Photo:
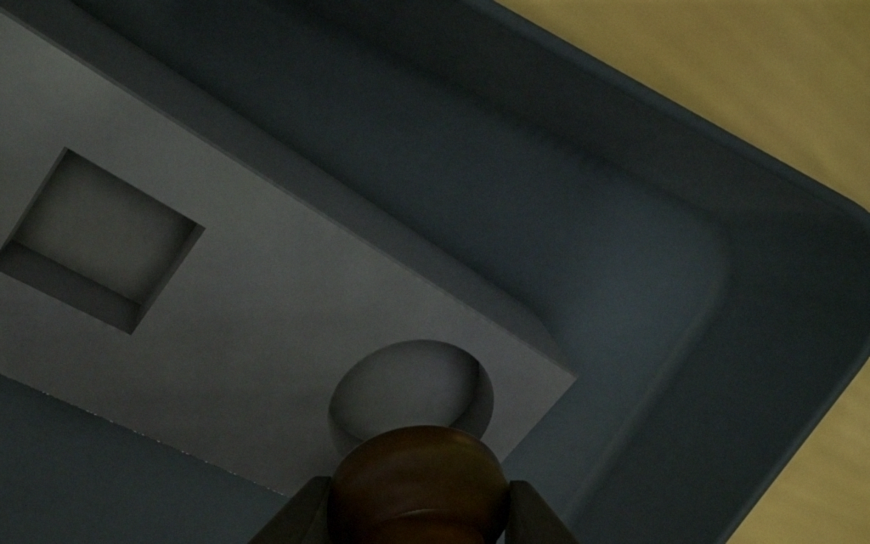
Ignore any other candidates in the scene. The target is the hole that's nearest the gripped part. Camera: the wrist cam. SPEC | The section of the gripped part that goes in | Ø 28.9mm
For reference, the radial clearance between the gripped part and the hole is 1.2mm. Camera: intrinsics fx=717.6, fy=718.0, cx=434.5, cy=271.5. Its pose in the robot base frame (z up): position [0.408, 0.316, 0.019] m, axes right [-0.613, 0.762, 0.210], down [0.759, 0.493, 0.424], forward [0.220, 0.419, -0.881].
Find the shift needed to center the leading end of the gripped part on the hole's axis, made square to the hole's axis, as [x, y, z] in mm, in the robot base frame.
[-1.9, 2.2, 0.0]

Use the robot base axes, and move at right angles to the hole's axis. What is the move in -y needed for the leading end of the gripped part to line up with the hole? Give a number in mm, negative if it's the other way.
-2

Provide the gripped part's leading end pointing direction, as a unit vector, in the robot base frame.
[-0.16, -0.01, -0.99]

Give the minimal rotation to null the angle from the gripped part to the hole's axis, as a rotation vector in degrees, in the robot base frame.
[1, -9, 0]

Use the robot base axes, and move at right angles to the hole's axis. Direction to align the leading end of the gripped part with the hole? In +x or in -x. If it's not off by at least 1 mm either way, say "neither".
-x

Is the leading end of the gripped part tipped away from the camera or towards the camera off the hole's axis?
Towards

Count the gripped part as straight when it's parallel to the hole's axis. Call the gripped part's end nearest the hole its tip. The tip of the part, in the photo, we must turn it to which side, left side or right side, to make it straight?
left

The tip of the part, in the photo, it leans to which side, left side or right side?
right
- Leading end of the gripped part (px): [416, 485]
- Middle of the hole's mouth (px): [412, 412]
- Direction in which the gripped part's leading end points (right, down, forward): [-0.12, -0.55, 0.83]
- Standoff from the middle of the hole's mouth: 19 mm
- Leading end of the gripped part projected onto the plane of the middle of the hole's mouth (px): [397, 415]
